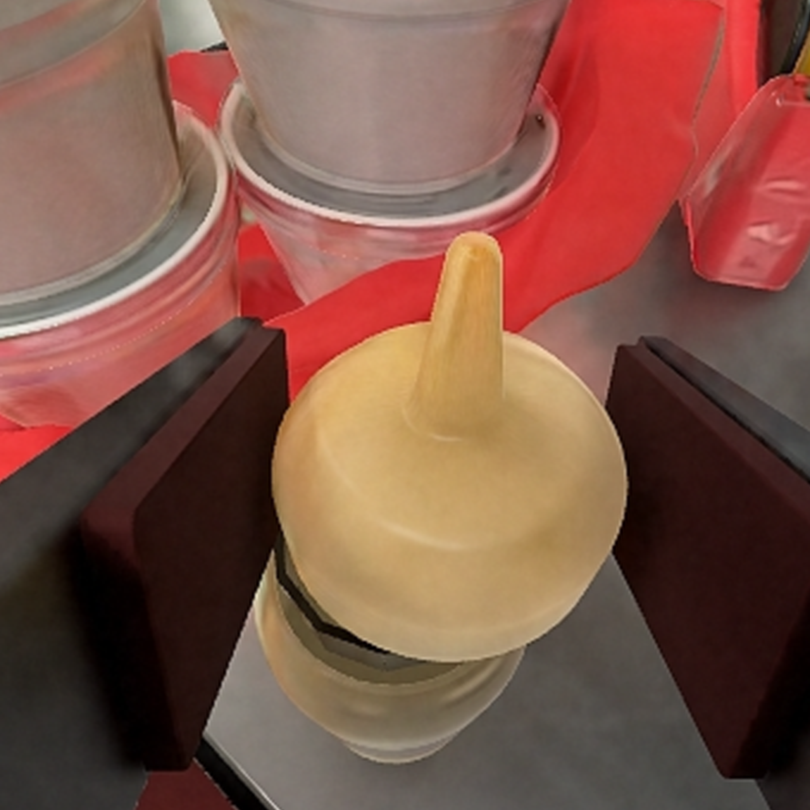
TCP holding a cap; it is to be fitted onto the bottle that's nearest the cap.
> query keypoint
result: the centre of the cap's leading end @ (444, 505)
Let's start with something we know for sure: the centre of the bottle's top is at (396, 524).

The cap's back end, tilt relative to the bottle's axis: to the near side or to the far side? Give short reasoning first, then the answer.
If it were straight, the cap would be seen about 25° from end-on
It's seen about 31° from end-on
Its back end leans 31 - 25 = 6° to the far side, so its leading end points to the near side
Answer: Far side
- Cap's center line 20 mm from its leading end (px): (456, 411)
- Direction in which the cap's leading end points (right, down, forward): [-0.05, 0.60, 0.80]
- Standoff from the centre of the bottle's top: 7.5 mm
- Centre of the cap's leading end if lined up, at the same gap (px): (395, 502)
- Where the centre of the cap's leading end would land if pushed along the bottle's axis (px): (441, 526)
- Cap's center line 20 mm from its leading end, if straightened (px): (456, 426)
